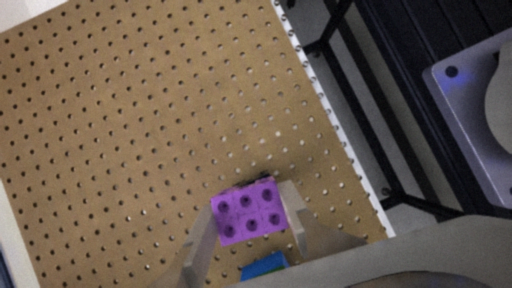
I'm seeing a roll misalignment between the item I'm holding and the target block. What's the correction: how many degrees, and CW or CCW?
10° CCW

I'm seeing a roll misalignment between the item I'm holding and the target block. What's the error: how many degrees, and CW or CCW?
10° CW

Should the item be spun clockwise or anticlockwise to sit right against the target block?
anticlockwise

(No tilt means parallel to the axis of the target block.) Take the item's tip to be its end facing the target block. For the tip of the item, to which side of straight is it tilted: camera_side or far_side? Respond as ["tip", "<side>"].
["tip", "far_side"]

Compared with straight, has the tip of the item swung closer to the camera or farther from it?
farther

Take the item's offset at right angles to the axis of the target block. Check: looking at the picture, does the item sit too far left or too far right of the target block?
Too far left
